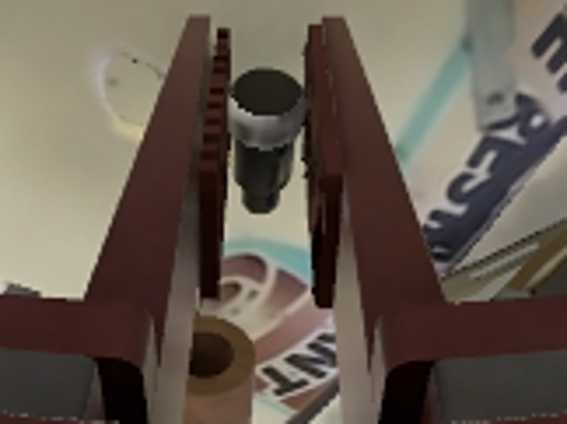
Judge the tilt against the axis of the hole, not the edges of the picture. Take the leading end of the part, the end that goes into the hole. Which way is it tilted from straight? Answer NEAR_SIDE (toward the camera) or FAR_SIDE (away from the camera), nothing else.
FAR_SIDE

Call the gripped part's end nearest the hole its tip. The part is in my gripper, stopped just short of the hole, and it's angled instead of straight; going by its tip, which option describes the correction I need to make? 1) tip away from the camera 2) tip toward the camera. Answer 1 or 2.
2

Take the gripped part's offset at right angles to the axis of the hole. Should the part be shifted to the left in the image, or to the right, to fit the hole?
It should be shifted to the left.

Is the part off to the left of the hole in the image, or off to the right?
It's off to the right.

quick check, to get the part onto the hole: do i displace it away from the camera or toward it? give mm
toward the camera, 4.1 mm

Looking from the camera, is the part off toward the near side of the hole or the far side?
Far side
